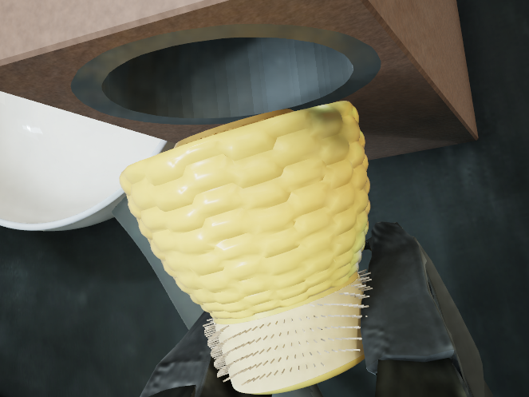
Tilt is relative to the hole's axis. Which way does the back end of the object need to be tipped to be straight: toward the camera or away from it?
The back end needs to be tipped toward the camera.
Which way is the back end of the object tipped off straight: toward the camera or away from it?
The back end is tipped away from the camera.
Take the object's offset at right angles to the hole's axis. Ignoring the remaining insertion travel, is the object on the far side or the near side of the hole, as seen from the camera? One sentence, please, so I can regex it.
It is on the near side.
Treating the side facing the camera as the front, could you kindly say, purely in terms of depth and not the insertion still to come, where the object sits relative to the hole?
In front of it
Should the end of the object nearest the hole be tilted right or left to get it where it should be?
right
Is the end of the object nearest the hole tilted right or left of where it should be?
left
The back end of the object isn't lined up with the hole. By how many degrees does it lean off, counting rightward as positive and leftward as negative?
+12°
